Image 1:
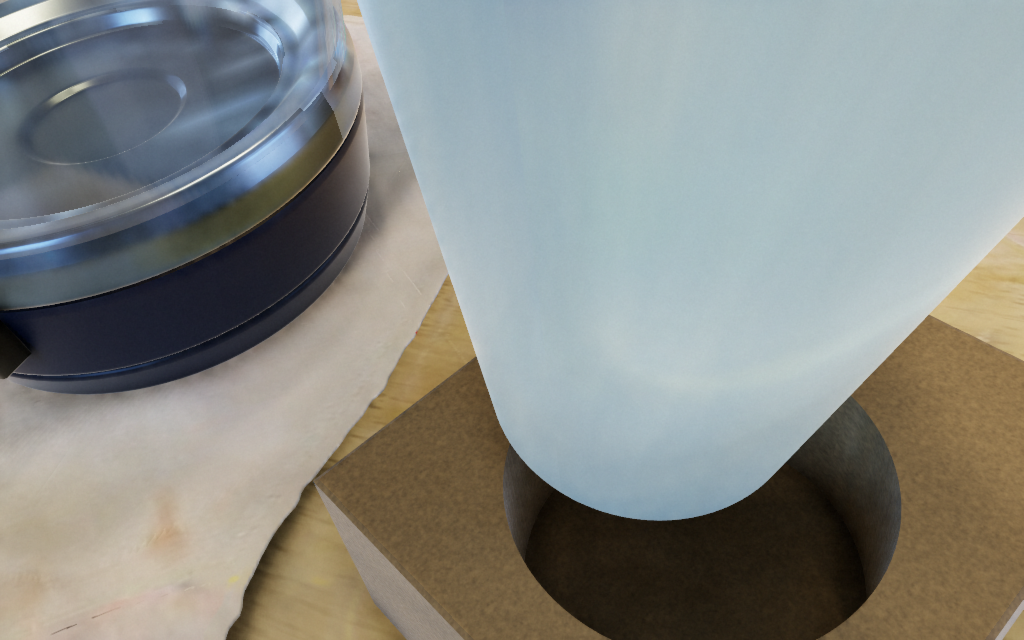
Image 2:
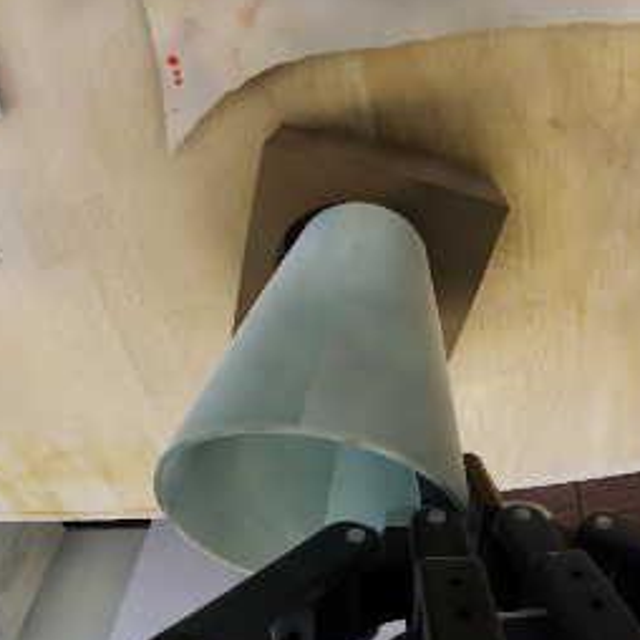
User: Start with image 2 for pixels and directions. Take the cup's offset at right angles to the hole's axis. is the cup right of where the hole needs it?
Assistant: yes
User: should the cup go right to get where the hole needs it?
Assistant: no
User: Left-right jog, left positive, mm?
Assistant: 5.2 mm
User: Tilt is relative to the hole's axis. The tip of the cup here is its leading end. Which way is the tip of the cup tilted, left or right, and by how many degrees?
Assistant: Right, 2.9 degrees
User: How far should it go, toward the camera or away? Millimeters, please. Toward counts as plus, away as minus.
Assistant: -13.5 mm
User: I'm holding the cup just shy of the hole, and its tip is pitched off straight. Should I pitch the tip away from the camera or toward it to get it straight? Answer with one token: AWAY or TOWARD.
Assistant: AWAY
